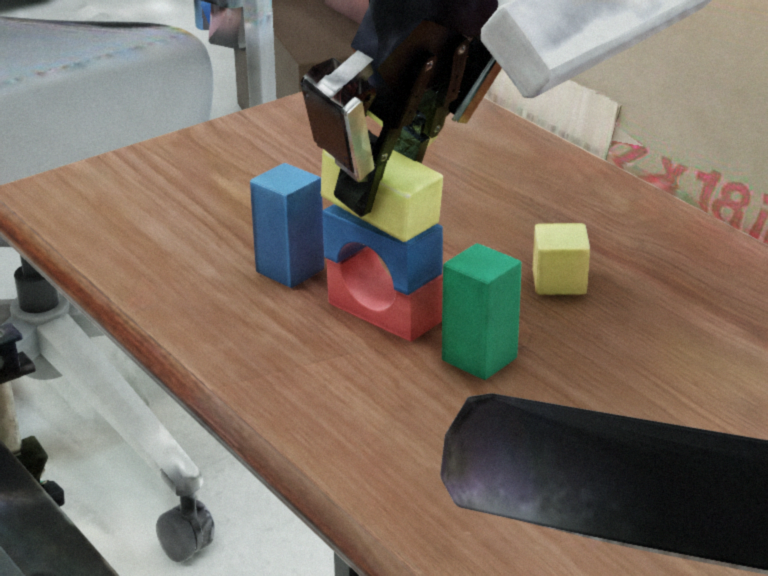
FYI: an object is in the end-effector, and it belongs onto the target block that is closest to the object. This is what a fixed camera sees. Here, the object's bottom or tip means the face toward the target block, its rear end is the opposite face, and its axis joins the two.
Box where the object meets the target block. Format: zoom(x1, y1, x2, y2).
zoom(270, 100, 520, 350)
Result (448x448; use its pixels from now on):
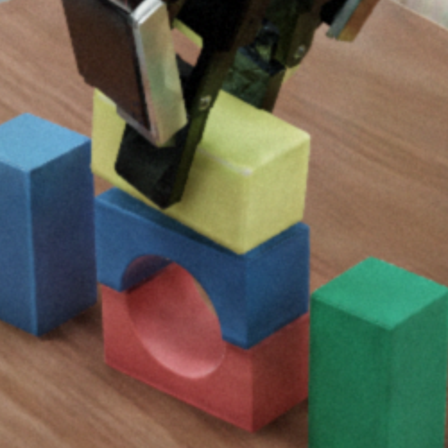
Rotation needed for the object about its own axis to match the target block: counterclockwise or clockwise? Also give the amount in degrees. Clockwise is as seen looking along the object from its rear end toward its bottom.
Counterclockwise, 0.4 degrees
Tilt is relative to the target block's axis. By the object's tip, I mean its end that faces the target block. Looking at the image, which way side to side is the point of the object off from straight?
Left
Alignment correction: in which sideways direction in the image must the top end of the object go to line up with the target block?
Left
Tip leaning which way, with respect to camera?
Away from the camera.
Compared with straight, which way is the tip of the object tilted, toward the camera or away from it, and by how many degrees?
Away from the camera, 3.9°
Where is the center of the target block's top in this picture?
(200, 210)
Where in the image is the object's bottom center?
(195, 196)
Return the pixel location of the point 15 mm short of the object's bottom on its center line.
(198, 153)
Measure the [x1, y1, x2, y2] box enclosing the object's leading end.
[87, 138, 305, 258]
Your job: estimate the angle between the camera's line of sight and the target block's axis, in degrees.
60.6 degrees
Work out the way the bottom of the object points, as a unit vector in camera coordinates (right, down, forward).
[-0.06, 0.81, 0.59]
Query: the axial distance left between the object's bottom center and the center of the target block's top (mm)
4.1 mm
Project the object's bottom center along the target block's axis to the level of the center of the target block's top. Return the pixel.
(195, 208)
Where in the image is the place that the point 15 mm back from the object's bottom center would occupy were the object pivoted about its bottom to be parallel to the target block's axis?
(195, 151)
